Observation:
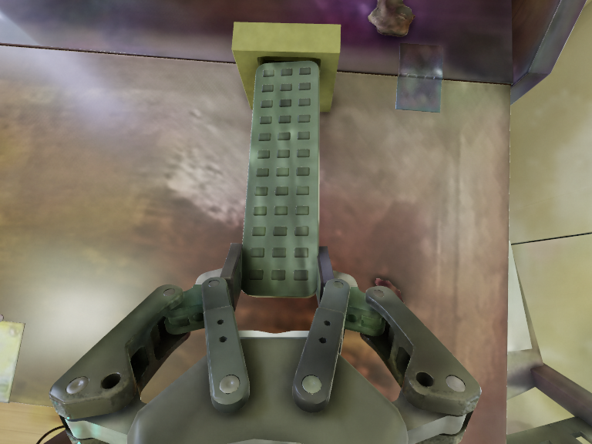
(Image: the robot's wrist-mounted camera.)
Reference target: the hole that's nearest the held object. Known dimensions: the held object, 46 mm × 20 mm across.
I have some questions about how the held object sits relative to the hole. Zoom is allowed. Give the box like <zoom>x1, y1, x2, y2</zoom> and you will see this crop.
<zoom>150, 40, 430, 320</zoom>
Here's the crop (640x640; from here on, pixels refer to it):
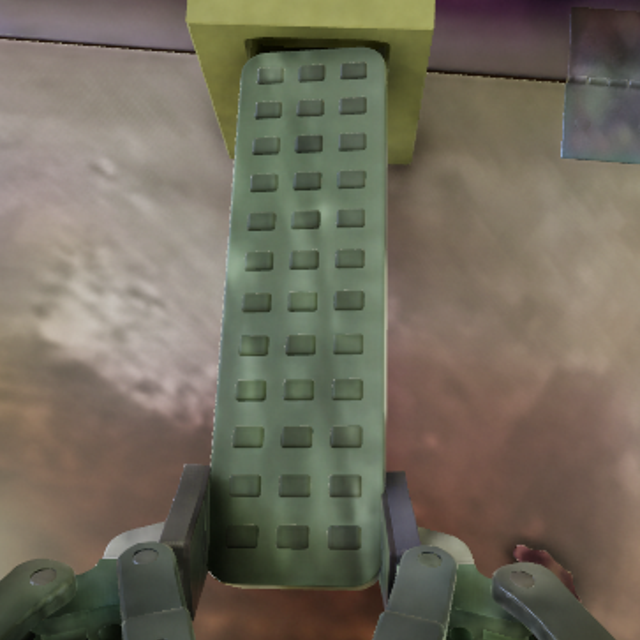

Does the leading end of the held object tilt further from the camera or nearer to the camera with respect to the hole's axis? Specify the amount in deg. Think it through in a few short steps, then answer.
Leading end at [316, 69]
50 mm back along its center line: [311, 201]
If it were straight, that would be at [308, 212]
The difference has a component of 9.6 px nearer to the camera
At about 1.47 px/mm, that's 9.6 / 1.47 = 6.5 mm
Its rear end leans asin(6.5 / 50) = 7° that way, so its leading end points further from the camera
Answer: 7° further

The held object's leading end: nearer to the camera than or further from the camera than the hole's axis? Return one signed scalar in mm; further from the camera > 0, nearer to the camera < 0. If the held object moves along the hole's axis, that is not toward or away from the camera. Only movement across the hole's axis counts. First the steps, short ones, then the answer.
Leading end at [316, 69], hole at [318, 60]
Gap along the axis ≈ 3.1 mm
Pushed straight in, it lands at [316, 60]
Its miss has a component of 0.5 px further from the camera
Scale that way ≈ 2.03 px/mm
Offset = 0.5 / 2.03 = 0.2 mm
Answer: 0.2

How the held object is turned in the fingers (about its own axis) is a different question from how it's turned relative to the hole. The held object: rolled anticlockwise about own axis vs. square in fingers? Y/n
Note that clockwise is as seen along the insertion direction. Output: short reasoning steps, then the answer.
Across its leading end, its midline runs from [257, 72] to [376, 65]
Square in the fingers, that would run from [256, 66] to [376, 72]
So it's rolled about 8° anticlockwise
Answer: Yes

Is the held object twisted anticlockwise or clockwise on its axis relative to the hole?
Anticlockwise

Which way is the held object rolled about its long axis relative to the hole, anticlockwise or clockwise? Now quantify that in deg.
5° anticlockwise

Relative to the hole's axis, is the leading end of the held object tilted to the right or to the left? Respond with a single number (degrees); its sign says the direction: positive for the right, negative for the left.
-1

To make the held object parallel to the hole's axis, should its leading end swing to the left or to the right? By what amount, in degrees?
1° right
